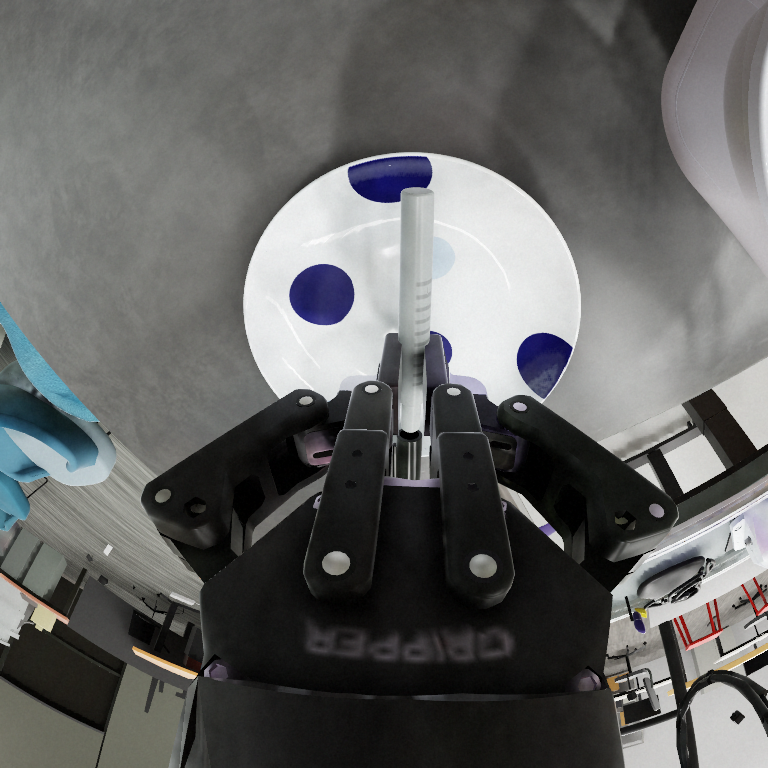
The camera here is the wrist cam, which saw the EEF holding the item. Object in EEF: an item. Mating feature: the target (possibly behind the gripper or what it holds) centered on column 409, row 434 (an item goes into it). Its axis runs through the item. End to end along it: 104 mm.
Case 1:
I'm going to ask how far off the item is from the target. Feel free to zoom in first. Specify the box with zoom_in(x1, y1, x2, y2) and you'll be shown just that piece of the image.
zoom_in(370, 350, 470, 450)
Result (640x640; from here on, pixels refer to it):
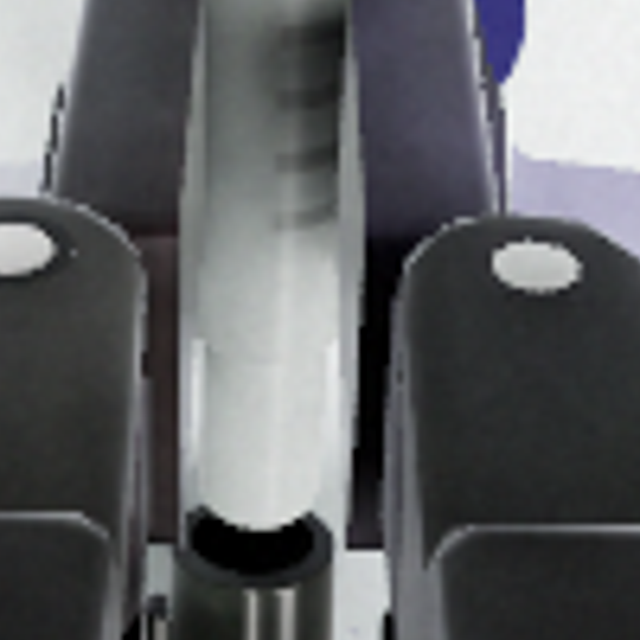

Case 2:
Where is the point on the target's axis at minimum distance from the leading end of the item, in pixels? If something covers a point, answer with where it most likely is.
(254, 481)

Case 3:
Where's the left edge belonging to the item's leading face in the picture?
(198, 479)

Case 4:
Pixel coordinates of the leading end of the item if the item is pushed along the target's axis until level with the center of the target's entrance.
(256, 540)

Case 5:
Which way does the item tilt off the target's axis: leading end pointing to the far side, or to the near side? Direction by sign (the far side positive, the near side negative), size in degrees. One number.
16.1

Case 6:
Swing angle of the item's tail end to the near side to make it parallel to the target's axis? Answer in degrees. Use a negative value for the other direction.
-16.1

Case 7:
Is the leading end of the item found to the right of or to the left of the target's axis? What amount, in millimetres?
Right, 0.3 mm

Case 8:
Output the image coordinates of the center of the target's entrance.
(252, 539)

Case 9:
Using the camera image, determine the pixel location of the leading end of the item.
(258, 482)

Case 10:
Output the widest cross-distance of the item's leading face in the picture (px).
120 px

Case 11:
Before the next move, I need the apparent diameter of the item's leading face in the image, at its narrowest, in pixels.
90 px

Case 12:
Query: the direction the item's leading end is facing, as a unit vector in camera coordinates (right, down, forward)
[0.02, 0.73, 0.68]

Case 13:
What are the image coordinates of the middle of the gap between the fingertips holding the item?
(274, 40)

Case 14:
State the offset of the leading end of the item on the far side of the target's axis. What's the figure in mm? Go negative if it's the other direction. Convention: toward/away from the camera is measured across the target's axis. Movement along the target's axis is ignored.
-0.1

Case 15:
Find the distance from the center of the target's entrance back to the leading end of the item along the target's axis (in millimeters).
5.0 mm

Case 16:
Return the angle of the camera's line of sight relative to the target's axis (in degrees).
55.7°

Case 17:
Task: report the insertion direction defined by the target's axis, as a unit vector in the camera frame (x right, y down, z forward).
[0.00, 0.89, 0.45]

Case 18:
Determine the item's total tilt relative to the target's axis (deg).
16.1°
